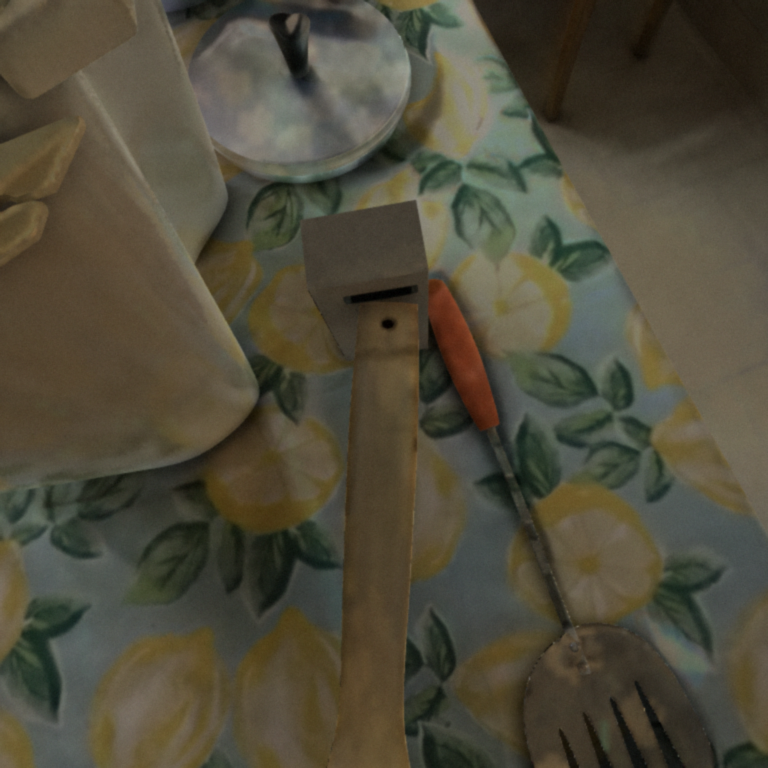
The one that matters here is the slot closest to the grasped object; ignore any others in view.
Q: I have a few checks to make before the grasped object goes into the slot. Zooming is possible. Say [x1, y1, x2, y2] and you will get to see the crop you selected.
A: [260, 230, 540, 510]
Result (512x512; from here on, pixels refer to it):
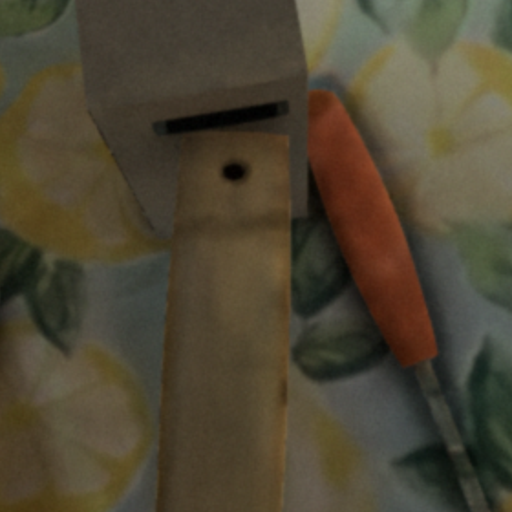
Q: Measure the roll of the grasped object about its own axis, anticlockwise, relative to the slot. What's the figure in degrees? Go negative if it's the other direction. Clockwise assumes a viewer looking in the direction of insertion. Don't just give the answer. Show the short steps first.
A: Across its leading end, its midline runs from (183, 136) to (285, 138)
Matched to the slot, that would run from (183, 139) to (285, 135)
So it's rolled about 5° clockwise
Final answer: -5
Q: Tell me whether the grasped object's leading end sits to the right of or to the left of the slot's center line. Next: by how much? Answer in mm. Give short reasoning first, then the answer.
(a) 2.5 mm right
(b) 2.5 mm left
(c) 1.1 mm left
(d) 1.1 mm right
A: Leading end at (234, 137), slot at (221, 119)
Gap along the axis ≈ 2.8 mm
Pushed straight in, it lands at (232, 127)
Its miss has a component of 10.2 px to the right
Scale that way ≈ 4.08 px/mm
Offset = 10.2 / 4.08 = 2.5 mm
Final answer: a
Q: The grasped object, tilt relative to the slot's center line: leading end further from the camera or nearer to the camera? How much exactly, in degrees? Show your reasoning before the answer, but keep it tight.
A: If it were straight, the grasped object would be seen about 66° from end-on
It's seen about 50° from end-on
Its rear end leans 66 - 50 = 16° nearer to the camera, so its leading end points further from the camera
Final answer: 16 degrees further
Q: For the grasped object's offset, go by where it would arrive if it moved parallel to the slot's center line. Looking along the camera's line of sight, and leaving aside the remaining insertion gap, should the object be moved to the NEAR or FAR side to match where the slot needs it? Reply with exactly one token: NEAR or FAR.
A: NEAR
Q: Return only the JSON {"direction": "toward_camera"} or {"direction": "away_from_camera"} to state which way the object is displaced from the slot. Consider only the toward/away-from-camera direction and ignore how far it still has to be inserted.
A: {"direction": "away_from_camera"}
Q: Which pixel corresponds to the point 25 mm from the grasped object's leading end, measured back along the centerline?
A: (231, 221)
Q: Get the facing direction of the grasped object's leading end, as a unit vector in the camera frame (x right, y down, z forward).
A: [0.03, -0.86, 0.51]
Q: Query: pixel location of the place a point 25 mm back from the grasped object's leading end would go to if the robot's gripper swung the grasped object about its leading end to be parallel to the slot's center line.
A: (248, 233)
